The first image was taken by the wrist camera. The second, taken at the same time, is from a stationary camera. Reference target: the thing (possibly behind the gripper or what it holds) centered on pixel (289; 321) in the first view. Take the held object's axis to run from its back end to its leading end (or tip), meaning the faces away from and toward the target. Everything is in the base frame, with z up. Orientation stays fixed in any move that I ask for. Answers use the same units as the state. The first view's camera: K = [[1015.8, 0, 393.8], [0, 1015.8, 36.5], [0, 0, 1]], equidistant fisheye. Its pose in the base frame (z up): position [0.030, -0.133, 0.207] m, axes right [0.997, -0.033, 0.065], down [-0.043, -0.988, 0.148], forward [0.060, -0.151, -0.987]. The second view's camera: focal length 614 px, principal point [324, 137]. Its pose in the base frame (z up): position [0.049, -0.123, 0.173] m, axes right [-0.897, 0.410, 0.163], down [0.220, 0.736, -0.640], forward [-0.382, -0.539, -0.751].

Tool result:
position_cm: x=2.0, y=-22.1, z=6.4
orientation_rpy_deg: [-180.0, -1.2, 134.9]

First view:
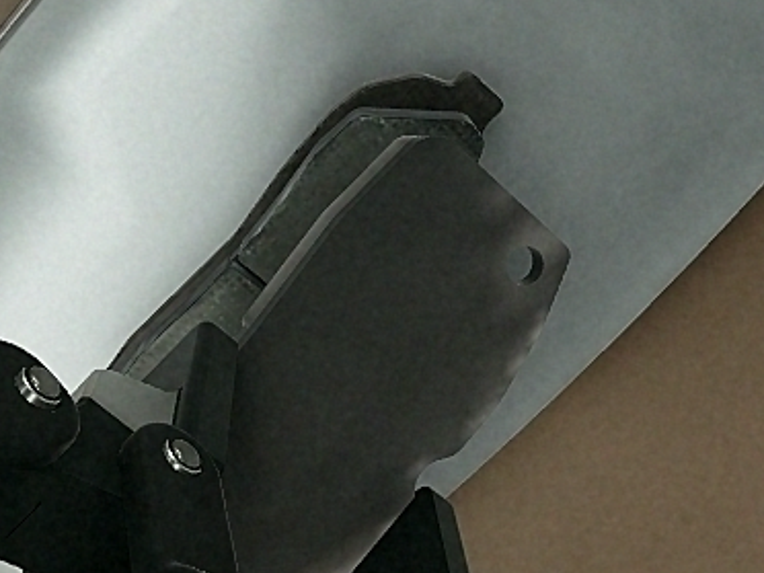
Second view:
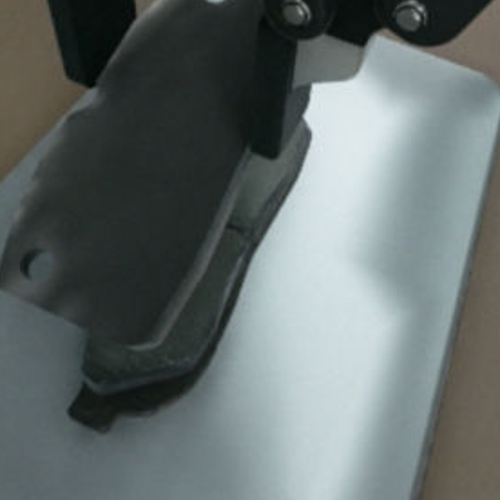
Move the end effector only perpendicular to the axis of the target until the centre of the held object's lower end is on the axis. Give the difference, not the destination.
x=-0.1, y=-0.5, z=0.0

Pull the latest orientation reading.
[-180.0, -1.2, 134.9]
